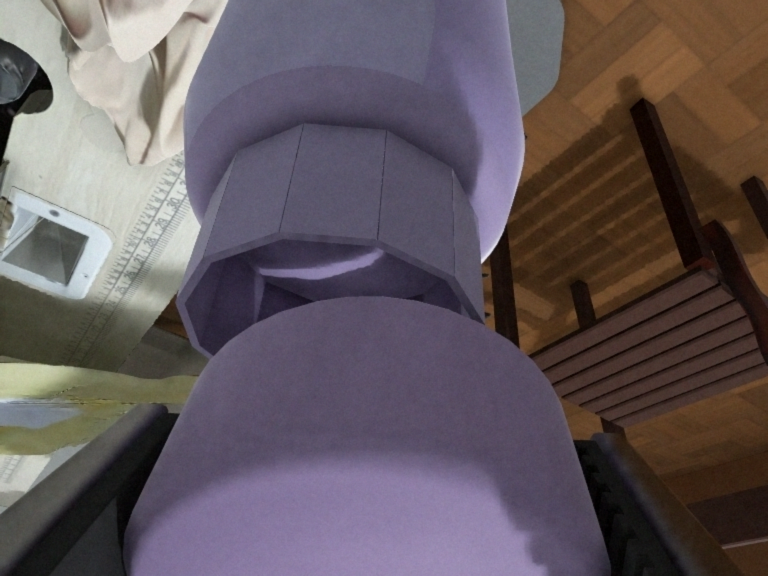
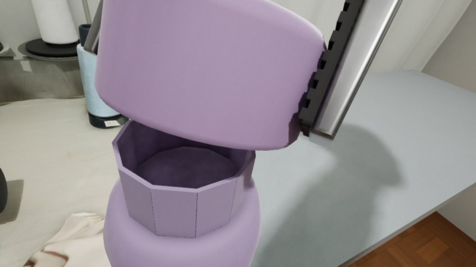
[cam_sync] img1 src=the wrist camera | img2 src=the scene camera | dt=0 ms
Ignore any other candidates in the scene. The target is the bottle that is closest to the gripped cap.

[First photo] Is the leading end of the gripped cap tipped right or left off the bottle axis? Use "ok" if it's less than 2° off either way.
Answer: ok

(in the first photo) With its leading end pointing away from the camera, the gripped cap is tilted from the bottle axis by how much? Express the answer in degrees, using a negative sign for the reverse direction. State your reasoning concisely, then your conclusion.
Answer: If it were straight, the gripped cap would be seen about 67° from end-on
It's seen about 47° from end-on
Its rear end leans 67 - 47 = 20° towards the camera, so its leading end points away from the camera
Final answer: +20

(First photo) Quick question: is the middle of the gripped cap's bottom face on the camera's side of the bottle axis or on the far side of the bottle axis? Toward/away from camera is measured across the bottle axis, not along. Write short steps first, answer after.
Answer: The first photo: leading end at (375, 447), bottle at (331, 336)
The second photo: leading end at (204, 109), bottle at (188, 138)
Let g be the gap along the axis, d the offset away from the first photo's camera, and s the offset to the right in the first photo
s ≈ 8.6 mm
In the first photo it looks 15.8 mm out along the axis: 0.84 g + 0.54 d - 0.03 s = 15.8
In the second photo it looks 8.5 mm out along the axis: 0.79 g - 0.46 d - 0.4 s = 8.5
Solving: g = 17.0 mm, d = 3.3 mm
Final answer: Far side

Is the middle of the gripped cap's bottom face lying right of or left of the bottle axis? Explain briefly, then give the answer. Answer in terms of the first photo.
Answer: Leading end at (375, 447), bottle at (331, 336)
Gap along the axis ≈ 17.0 mm
Pushed straight on, it lands at (381, 351)
Its miss has a component of 51.6 px right
Scale that way ≈ 6.01 px/mm
Offset = 51.6 / 6.01 = 8.6 mm
Final answer: Right
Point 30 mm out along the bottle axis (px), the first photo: (306, 526)
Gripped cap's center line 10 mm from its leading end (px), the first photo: (371, 503)
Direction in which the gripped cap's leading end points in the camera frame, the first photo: [0.05, -0.52, 0.85]
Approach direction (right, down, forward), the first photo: [0.05, -0.79, 0.62]
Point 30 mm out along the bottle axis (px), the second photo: (189, 55)
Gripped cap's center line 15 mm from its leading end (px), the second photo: (217, 58)
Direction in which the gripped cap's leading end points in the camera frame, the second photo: [-0.28, 0.92, 0.28]
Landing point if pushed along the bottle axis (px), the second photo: (201, 152)
